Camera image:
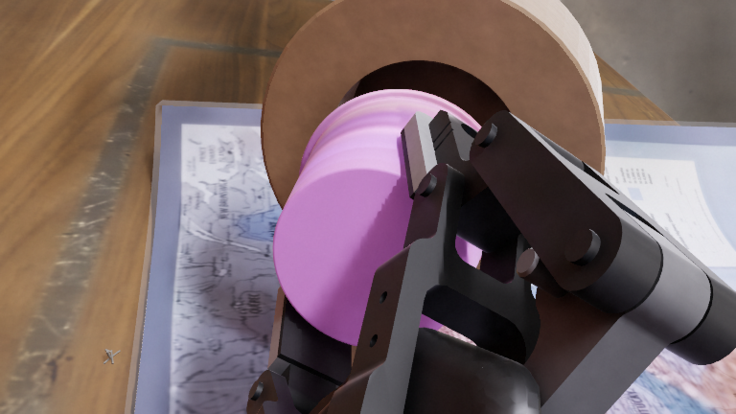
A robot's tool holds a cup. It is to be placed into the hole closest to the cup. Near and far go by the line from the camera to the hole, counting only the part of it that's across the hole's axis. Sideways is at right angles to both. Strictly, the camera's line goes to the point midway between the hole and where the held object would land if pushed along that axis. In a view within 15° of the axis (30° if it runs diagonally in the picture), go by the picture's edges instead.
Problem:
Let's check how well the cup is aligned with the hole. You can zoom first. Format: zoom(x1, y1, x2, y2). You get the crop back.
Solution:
zoom(260, 0, 650, 390)
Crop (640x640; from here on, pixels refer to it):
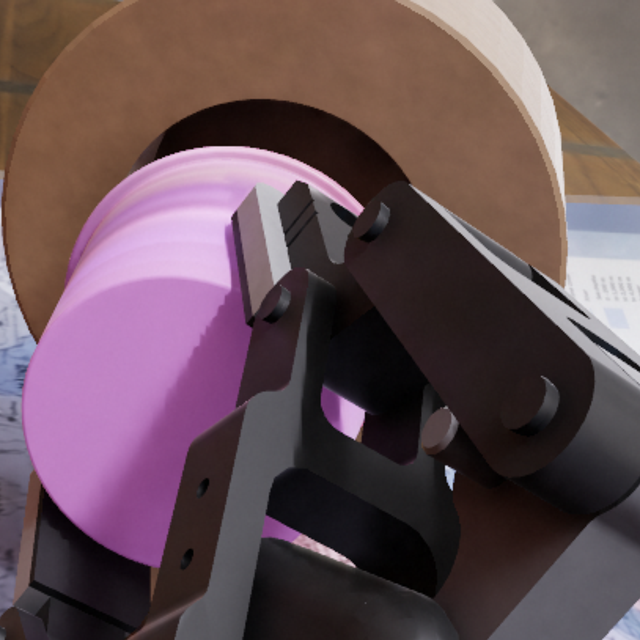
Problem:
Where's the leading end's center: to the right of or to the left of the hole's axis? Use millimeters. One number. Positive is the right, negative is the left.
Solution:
-1.2
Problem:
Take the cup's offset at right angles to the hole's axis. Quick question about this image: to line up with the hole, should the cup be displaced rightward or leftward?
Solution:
It should be displaced rightward.
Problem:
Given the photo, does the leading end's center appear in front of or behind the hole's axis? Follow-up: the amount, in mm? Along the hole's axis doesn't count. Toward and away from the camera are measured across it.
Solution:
4.5 mm behind
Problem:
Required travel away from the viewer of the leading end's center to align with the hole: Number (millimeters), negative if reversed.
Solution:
-4.5
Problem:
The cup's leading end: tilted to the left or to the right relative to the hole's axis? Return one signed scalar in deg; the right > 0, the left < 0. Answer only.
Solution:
-1
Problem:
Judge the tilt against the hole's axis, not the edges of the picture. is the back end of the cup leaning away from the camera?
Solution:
no
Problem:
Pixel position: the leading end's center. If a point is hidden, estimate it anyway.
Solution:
[232, 314]
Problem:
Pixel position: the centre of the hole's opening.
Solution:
[266, 259]
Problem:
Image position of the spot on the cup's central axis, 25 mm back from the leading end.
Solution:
[210, 361]
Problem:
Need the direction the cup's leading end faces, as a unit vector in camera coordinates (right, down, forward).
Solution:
[0.20, -0.36, 0.91]
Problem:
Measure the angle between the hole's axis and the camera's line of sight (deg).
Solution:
25
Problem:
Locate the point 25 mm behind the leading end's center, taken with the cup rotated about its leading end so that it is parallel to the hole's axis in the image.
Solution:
[201, 372]
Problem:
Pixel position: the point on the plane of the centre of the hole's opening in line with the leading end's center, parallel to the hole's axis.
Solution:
[253, 274]
